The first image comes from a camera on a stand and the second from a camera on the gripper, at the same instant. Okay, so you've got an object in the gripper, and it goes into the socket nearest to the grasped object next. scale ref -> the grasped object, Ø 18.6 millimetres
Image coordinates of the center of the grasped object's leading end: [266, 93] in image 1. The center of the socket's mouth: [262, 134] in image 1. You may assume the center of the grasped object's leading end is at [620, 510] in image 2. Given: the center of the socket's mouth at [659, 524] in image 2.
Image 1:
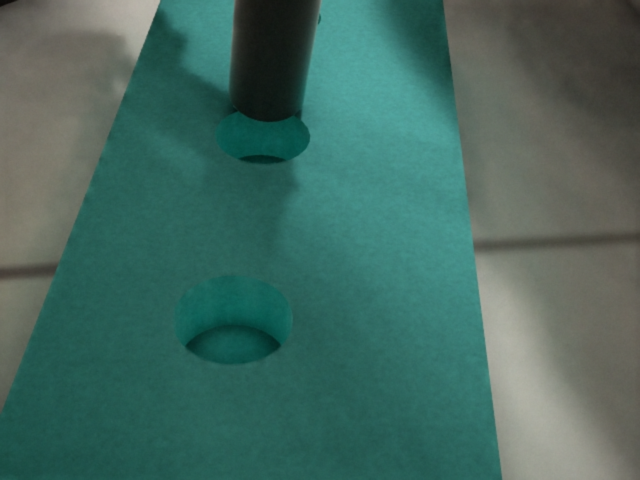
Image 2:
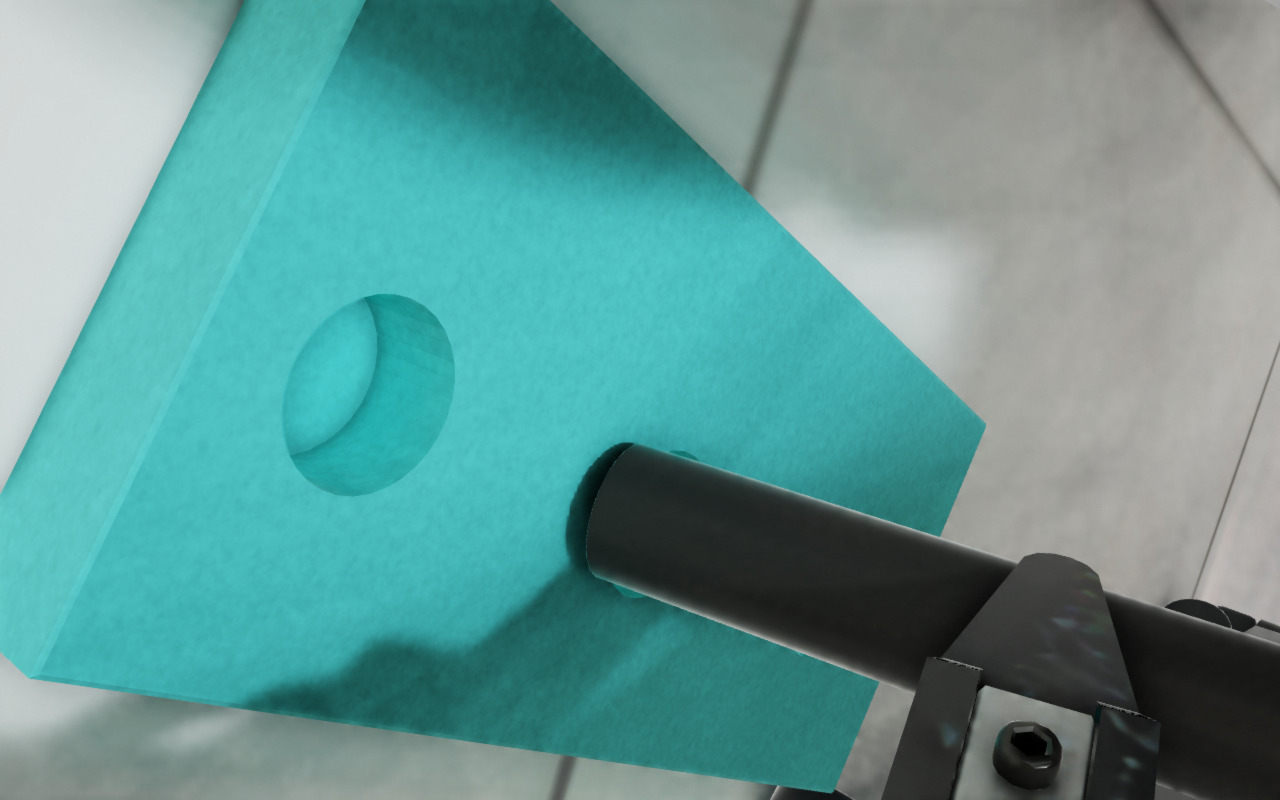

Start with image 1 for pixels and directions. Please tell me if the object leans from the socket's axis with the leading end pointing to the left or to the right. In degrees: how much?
Left, 4°

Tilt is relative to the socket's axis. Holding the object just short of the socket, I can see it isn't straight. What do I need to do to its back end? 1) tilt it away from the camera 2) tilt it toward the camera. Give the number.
1

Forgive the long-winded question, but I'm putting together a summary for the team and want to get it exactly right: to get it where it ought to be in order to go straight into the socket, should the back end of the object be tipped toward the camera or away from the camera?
Away

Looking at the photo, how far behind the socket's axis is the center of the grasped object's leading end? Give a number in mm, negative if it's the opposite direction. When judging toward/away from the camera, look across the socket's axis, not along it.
+13.5

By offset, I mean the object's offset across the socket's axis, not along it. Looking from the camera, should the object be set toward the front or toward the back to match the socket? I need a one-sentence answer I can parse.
It should be set toward the front.
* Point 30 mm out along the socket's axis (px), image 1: [265, 19]
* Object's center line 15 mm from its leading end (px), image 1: [272, 48]
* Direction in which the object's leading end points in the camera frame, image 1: [-0.14, 0.55, 0.83]
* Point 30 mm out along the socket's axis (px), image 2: [834, 602]
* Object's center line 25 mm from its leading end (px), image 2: [794, 570]
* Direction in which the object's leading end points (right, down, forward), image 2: [-0.88, -0.26, 0.40]
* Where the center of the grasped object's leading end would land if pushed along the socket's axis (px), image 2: [606, 504]
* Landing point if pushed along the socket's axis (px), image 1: [266, 102]

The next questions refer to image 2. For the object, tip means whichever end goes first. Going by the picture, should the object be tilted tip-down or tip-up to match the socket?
tip-up

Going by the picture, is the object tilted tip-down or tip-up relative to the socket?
tip-down
